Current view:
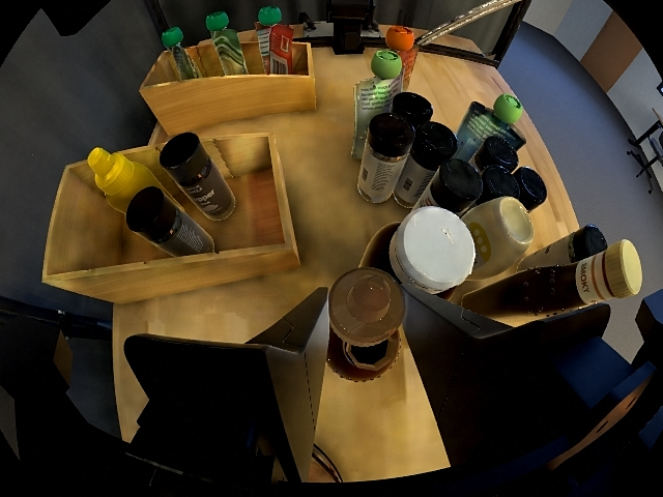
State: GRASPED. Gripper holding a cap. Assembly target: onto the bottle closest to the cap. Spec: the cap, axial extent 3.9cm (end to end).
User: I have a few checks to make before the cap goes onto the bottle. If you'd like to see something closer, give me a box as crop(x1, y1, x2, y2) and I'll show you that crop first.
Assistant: crop(270, 230, 450, 410)
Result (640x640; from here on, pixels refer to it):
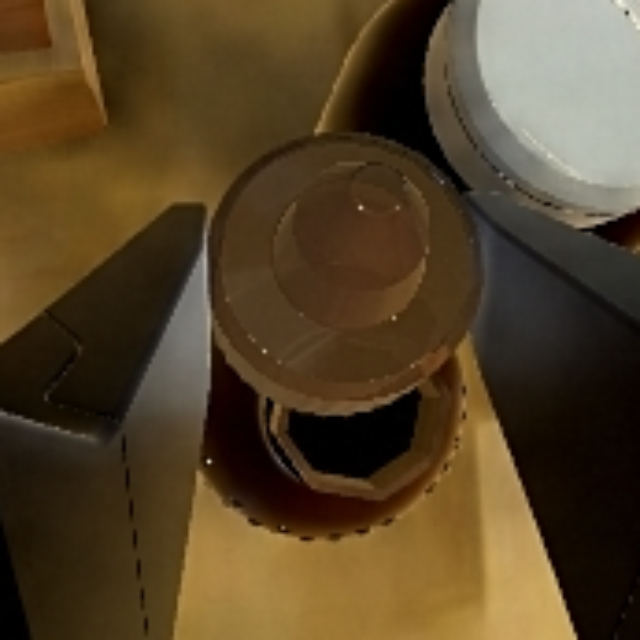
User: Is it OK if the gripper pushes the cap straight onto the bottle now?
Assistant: No. Tilt the cap's back end 9° toward the bottom of the picture, pivoting on its leading end. Shift the cap 6.7 mm right and 16.2 mm toward the bottom of the picture. Then guide it straight on.
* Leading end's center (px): (332, 293)
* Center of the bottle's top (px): (365, 415)
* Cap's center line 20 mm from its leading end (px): (351, 249)
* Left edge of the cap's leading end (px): (205, 295)
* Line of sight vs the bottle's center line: 10°
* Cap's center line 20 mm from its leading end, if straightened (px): (358, 278)
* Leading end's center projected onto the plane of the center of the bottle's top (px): (316, 301)
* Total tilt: 9°
